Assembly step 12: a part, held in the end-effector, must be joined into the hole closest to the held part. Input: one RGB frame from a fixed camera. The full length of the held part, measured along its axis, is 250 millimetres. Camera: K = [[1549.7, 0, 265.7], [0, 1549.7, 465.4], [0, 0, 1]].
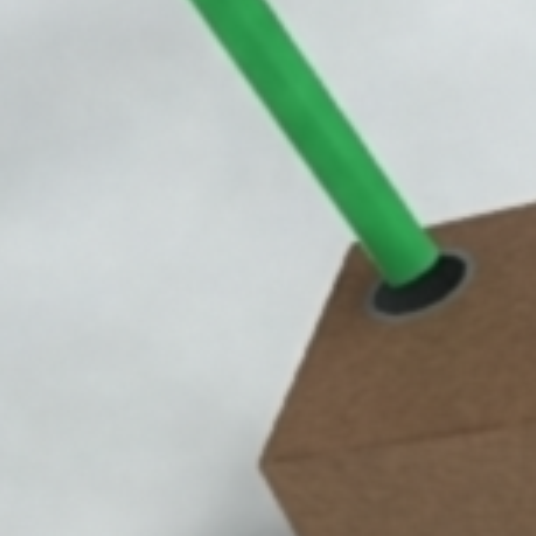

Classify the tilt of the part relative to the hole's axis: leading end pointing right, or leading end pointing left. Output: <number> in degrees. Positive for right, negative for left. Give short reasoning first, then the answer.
Leading end at [414, 268]
30 mm back along its center line: [288, 84]
If it were straight, that would be at [329, 75]
The difference has a component of 41.4 px left
At about 7.91 px/mm, that's 41.4 / 7.91 = 5.2 mm
Its back end leans asin(5.2 / 30) = 10° that way, so its leading end points right
Answer: +10
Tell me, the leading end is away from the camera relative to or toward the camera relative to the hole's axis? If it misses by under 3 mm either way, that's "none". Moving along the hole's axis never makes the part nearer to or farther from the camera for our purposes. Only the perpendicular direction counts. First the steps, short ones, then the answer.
Leading end at [414, 268], hole at [419, 284]
Gap along the axis ≈ 2.5 mm
Pushed straight in, it lands at [420, 283]
Its miss has a component of 0.0 px away from the camera
Scale that way ≈ 3.57 px/mm
Offset = 0.0 / 3.57 = 0.0 mm
Answer: none
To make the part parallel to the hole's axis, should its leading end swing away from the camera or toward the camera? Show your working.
If it were straight, the part would be seen about 61° from end-on
It's seen about 74° from end-on
Its back end leans 74 - 61 = 13° away from the camera, so its leading end points toward the camera
Answer: Away
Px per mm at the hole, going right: 7.4
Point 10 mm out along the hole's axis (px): [392, 224]
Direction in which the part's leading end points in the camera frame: [0.57, 0.75, 0.32]
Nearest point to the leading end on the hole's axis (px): [412, 269]
